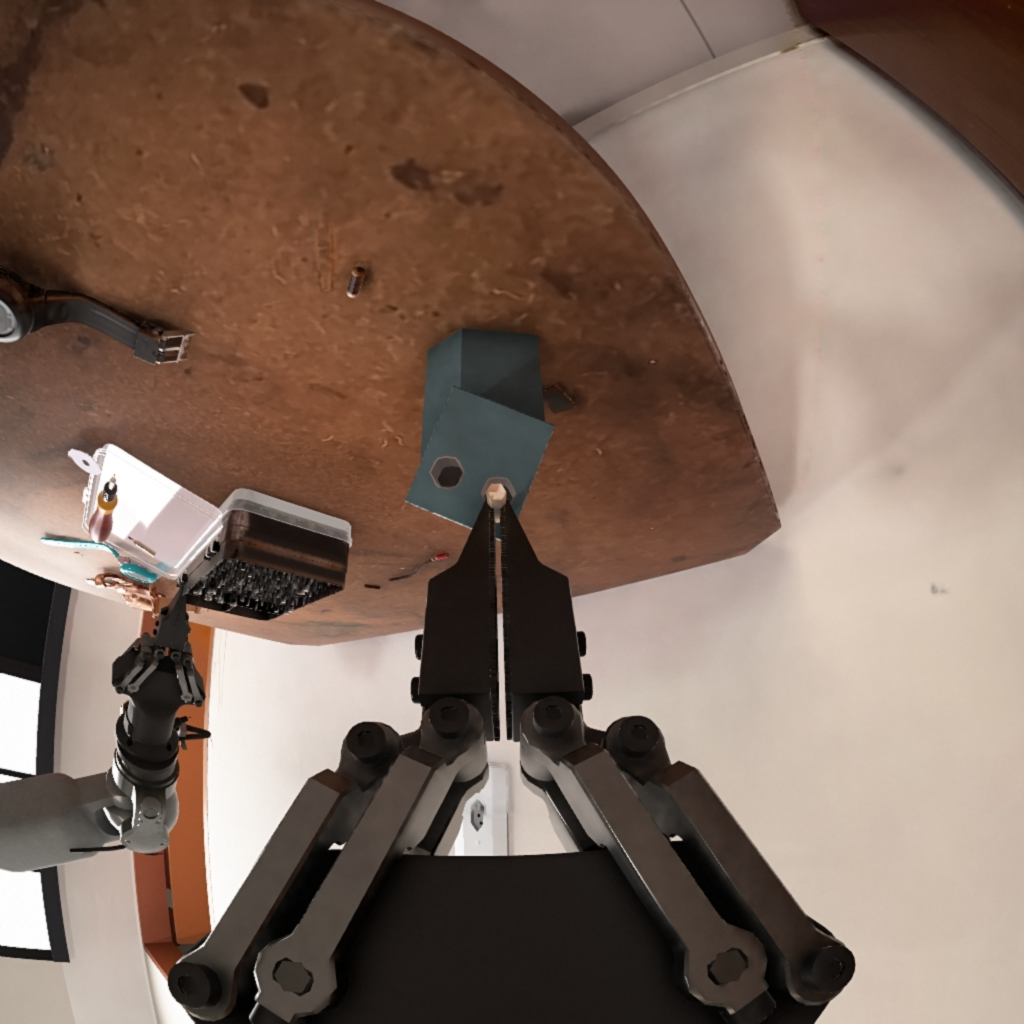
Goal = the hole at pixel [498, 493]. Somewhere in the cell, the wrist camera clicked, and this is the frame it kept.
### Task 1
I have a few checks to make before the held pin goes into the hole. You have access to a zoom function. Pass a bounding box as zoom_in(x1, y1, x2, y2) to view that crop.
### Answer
zoom_in(430, 450, 560, 580)
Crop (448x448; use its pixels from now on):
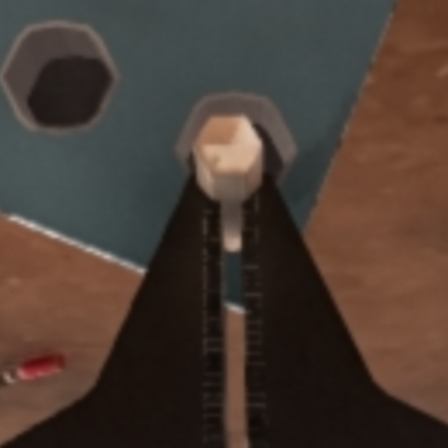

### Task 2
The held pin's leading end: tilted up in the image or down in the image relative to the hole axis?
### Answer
Down

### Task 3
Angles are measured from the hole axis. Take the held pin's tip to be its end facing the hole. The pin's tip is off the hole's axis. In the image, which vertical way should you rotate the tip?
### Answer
Up

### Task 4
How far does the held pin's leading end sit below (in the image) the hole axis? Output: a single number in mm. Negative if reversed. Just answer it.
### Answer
8

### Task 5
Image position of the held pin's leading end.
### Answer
(233, 237)

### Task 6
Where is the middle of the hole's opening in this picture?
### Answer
(236, 148)

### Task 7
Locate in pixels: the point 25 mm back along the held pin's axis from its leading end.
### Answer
(229, 159)

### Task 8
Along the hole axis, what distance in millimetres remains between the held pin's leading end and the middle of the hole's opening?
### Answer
Can't tell exactly when looking along the axis: roughly 1 to 18 mm. A side view would help.

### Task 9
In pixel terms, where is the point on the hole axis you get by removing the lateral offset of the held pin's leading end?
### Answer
(236, 143)

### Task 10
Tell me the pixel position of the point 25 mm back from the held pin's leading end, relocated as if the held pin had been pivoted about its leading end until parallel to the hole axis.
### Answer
(234, 220)

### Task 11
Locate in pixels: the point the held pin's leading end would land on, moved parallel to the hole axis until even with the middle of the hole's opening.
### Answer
(233, 239)
